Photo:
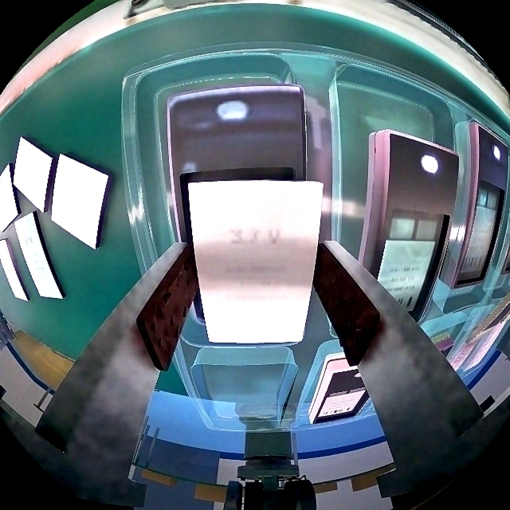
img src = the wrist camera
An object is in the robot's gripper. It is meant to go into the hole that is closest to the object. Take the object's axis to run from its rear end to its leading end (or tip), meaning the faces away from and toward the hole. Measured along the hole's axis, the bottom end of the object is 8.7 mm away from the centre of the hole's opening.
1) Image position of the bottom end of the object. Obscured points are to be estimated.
[255, 272]
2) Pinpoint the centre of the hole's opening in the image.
[240, 255]
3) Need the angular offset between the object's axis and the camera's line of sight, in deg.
29
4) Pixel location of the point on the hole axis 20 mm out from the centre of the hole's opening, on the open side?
[235, 281]
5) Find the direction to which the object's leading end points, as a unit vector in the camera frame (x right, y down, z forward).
[-0.01, -0.41, 0.91]
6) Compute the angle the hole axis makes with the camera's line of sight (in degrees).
24
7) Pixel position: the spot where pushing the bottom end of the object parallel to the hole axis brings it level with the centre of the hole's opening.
[256, 262]
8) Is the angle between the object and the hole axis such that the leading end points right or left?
left
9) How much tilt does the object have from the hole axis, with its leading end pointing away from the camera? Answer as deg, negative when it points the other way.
-1
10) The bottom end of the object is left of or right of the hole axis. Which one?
right
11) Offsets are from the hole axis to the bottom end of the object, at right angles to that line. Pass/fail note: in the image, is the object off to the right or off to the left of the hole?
Off to the right
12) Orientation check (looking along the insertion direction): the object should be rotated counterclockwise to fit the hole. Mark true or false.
True
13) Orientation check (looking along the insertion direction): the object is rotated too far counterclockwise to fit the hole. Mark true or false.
False
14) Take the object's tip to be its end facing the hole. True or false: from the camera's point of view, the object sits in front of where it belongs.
False
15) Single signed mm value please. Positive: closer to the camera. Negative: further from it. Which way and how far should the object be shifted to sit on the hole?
2
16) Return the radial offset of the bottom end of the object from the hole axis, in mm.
7
